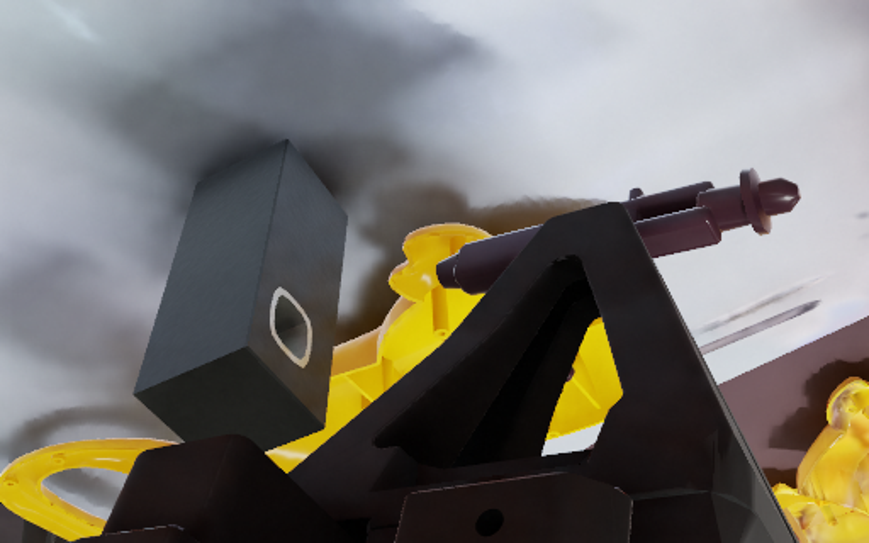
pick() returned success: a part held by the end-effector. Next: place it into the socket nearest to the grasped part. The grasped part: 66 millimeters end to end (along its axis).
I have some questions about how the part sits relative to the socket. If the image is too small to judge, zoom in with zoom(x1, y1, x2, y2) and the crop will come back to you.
zoom(220, 163, 600, 543)
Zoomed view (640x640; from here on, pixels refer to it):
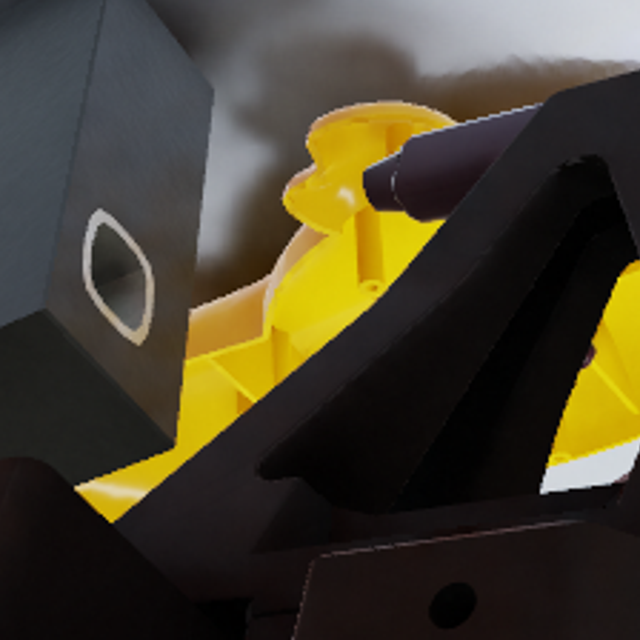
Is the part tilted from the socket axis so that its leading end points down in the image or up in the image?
Up
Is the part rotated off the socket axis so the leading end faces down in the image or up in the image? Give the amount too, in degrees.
Up, 8.2°
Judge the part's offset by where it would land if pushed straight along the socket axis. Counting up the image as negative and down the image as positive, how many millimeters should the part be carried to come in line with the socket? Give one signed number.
-2 mm
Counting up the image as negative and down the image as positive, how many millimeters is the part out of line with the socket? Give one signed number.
+2 mm
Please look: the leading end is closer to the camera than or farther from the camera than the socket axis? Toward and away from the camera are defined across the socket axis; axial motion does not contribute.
Closer
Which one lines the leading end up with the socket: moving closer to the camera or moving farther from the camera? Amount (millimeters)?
Farther, 4 mm
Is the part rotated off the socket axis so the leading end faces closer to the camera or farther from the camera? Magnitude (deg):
Farther, 11.1°
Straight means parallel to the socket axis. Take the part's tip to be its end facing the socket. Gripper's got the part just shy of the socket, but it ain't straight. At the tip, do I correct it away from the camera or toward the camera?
Toward
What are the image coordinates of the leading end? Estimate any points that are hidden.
[374, 190]
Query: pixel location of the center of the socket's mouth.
[119, 276]
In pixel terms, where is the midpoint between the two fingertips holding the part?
[628, 106]
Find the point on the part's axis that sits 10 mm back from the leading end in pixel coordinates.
[452, 171]
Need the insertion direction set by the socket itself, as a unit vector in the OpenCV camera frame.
[-0.87, 0.37, 0.32]
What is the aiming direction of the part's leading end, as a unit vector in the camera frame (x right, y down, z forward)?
[-0.85, 0.20, 0.49]
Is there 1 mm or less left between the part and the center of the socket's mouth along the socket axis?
No
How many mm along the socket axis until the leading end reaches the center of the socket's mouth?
35 mm
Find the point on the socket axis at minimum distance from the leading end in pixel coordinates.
[376, 167]
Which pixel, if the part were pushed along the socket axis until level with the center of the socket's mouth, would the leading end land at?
[113, 299]
